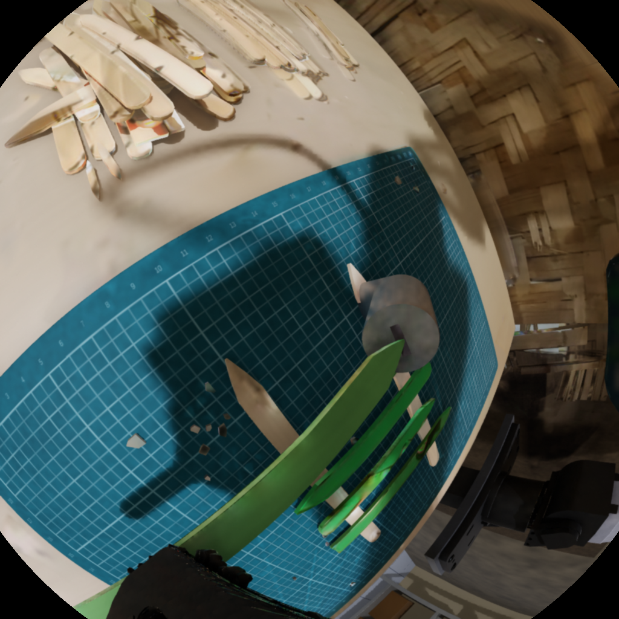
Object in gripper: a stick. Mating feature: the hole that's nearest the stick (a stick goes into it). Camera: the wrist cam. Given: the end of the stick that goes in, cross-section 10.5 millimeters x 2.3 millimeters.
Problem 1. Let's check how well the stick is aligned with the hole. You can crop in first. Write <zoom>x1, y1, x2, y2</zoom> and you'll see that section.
<zoom>320, 290, 500, 470</zoom>
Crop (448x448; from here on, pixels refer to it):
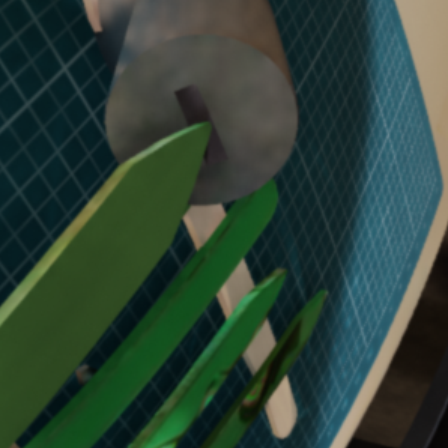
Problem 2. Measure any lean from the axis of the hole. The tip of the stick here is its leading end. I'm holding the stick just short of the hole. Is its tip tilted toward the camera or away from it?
Toward the camera.
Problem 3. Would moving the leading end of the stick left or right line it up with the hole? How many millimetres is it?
Left, 0.4 mm
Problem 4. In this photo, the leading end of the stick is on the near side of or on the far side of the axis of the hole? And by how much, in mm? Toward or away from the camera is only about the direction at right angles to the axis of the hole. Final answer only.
Near side, 0.6 mm
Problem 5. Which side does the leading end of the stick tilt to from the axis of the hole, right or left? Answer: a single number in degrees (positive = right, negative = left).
25
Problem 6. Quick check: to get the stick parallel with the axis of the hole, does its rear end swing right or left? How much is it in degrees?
Right, 25°
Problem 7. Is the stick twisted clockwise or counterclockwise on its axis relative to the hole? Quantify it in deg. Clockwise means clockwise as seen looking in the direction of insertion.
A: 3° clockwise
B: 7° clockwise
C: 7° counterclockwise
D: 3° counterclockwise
D
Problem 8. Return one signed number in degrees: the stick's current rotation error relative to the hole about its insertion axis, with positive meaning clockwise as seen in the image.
-3
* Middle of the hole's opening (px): (201, 126)
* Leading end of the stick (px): (204, 125)
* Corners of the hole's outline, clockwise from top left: (172, 91), (196, 82), (228, 159), (206, 166)
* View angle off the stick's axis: 46°
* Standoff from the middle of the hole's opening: 0.8 mm
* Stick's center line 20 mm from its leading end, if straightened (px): (200, 229)
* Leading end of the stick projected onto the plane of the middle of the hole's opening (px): (204, 121)
